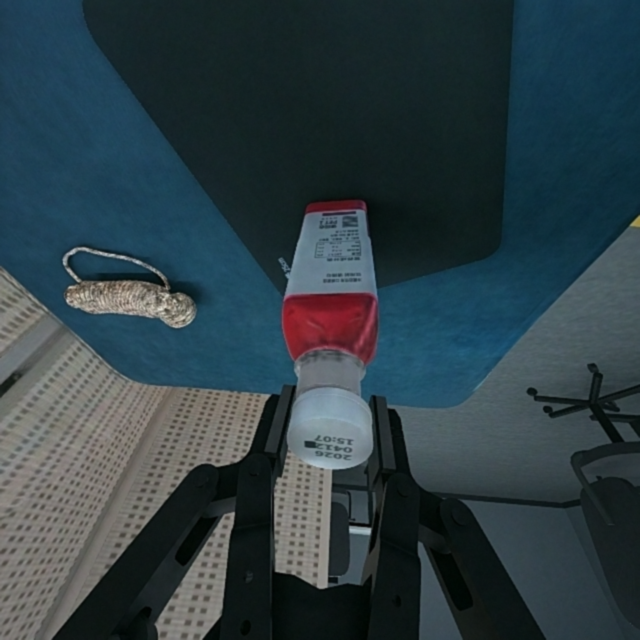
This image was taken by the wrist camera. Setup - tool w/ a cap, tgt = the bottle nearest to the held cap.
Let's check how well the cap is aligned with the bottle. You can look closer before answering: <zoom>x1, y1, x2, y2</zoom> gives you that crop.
<zoom>280, 380, 400, 500</zoom>
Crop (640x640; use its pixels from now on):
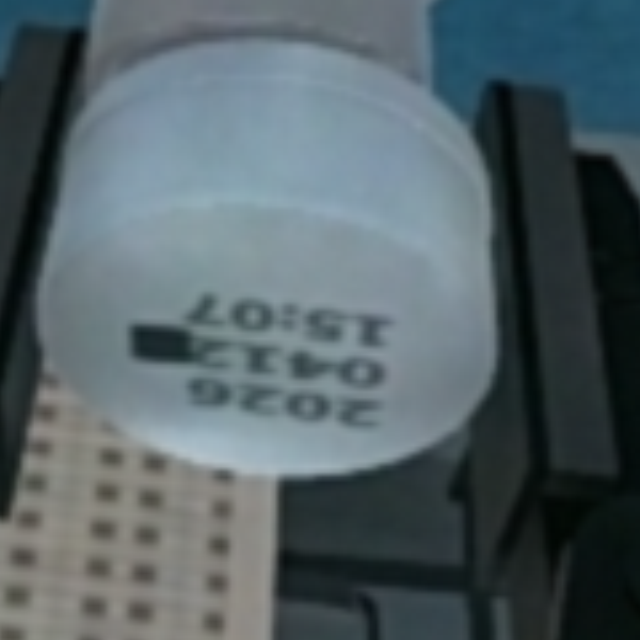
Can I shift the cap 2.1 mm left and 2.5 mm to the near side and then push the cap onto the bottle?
No. Tilt the cap's tail end 15° to the far side, pivoting on its leading end. Then make that move, and push it straight on.
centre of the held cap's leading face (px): [273, 187]
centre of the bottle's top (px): [256, 106]
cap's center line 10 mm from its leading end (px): [266, 282]
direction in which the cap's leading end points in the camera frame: [0.10, -0.53, 0.84]
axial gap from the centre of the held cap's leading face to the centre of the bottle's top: 6.8 mm
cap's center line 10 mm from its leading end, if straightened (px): [268, 297]
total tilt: 15°
